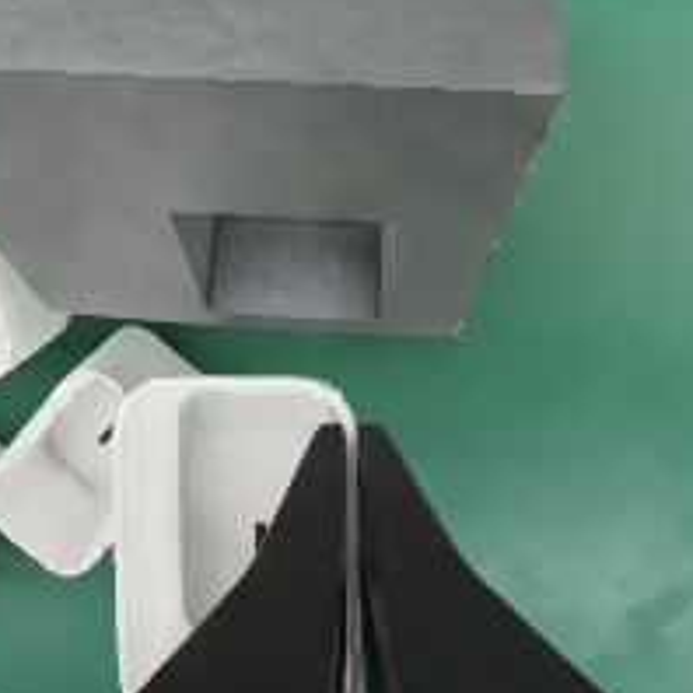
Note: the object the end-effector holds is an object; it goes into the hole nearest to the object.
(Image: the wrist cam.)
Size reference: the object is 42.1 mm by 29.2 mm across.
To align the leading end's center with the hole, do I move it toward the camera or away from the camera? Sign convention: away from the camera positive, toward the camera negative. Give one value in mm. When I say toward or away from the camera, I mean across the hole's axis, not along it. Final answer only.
+6.8
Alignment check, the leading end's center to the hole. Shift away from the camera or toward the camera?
away
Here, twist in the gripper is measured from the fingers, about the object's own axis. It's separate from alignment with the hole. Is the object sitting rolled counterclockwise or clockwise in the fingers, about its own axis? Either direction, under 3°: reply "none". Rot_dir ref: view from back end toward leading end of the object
none
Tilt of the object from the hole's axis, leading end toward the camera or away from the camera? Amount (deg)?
toward, 14°
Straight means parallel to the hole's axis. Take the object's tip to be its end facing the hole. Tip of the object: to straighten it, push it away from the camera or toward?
Away
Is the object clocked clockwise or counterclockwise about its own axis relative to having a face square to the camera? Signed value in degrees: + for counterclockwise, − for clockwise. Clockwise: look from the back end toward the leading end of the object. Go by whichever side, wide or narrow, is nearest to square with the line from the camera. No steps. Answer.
+5
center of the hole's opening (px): (288, 274)
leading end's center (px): (248, 376)
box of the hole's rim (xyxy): [168, 211, 398, 321]
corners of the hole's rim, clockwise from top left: (168, 211), (398, 223), (380, 321), (206, 311)
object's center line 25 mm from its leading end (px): (250, 549)
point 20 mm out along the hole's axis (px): (279, 400)
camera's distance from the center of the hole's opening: 14.1 cm
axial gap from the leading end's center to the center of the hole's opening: 18.3 mm
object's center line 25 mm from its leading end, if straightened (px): (235, 552)
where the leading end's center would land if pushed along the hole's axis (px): (258, 256)
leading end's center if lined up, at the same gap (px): (280, 389)
